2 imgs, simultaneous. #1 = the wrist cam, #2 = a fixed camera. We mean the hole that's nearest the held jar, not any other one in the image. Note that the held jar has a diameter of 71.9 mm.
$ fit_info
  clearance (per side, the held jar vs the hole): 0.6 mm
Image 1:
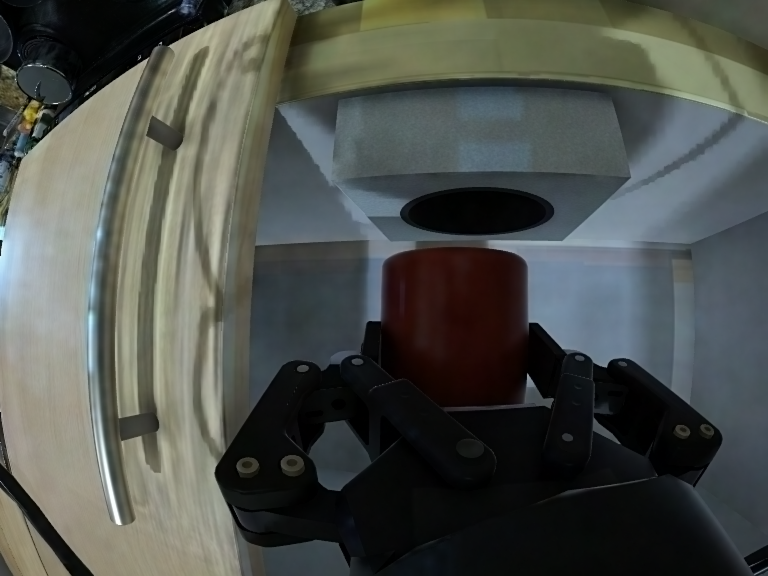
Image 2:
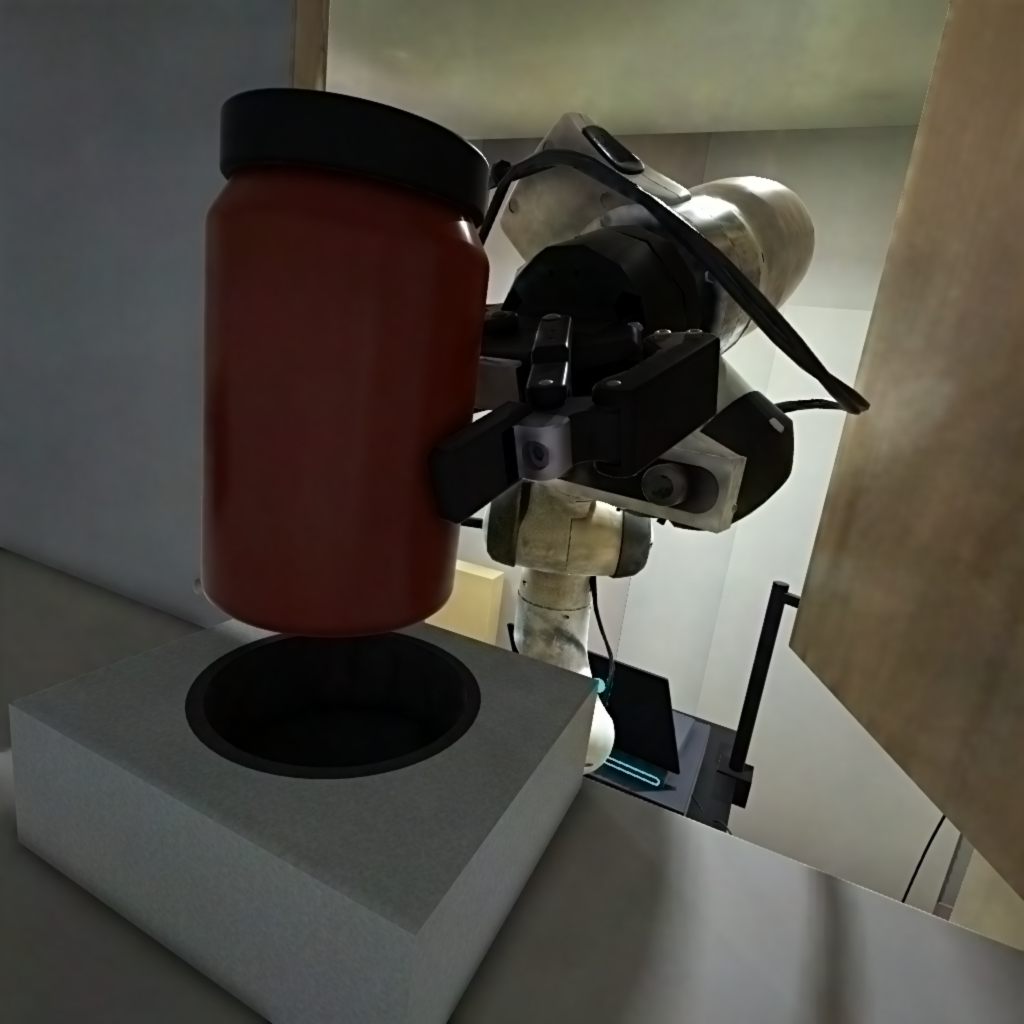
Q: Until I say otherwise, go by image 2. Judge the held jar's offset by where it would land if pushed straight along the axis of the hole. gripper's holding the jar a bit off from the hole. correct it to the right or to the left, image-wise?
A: to the right

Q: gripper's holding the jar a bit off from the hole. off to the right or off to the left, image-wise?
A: to the left

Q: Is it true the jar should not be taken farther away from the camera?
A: Yes

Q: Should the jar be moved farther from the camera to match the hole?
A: No

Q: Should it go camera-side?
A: Yes.
